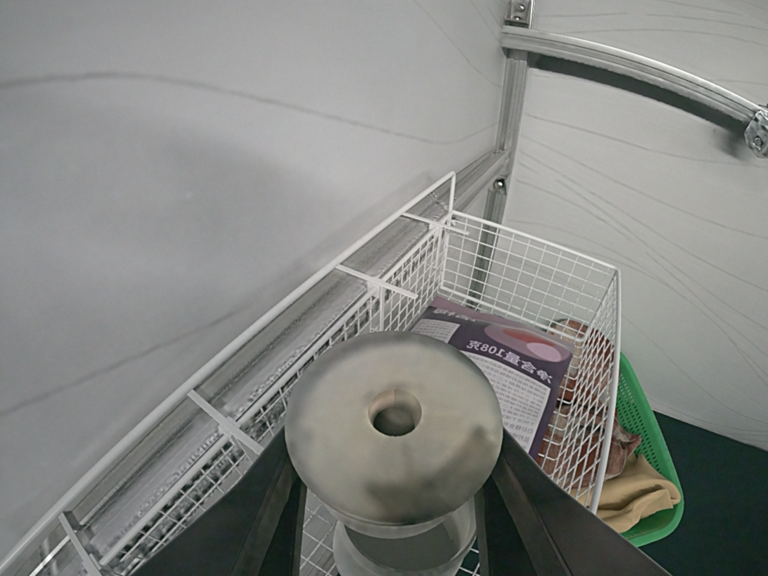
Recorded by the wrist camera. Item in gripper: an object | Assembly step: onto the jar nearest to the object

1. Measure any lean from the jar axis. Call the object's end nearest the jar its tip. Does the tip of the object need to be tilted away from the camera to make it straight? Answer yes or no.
no

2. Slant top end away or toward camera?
away

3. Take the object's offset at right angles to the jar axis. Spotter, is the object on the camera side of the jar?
No

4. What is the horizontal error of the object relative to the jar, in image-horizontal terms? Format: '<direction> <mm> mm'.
left 9.2 mm

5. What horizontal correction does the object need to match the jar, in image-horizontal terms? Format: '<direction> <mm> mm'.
right 9.2 mm

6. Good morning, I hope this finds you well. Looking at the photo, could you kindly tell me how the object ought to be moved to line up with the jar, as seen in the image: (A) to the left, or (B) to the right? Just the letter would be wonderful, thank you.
B
